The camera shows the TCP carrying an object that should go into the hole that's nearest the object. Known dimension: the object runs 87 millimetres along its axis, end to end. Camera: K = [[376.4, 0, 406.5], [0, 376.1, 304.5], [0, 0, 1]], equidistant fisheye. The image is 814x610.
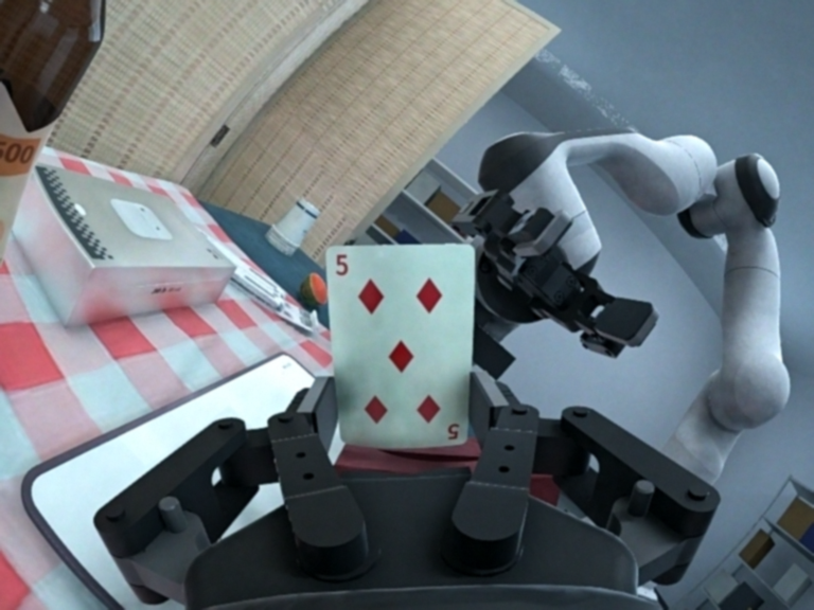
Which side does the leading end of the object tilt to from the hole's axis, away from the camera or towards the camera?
Away
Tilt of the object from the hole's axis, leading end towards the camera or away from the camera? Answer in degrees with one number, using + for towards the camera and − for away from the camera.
-14
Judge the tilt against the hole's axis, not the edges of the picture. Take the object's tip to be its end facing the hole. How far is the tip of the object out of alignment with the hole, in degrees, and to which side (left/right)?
4 degrees, right
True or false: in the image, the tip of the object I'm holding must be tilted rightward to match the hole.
False
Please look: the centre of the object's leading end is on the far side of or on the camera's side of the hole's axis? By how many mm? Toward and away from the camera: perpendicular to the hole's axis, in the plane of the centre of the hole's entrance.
Camera's side, 5 mm
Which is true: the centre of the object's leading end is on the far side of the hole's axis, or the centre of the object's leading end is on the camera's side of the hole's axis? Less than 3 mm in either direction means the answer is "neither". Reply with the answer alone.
Camera's side
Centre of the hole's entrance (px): (444, 458)
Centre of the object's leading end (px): (403, 446)
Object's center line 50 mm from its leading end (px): (401, 339)
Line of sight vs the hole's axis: 68°
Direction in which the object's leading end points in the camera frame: [0.01, 0.97, 0.23]
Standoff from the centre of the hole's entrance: 6 mm
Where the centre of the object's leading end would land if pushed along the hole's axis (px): (402, 458)
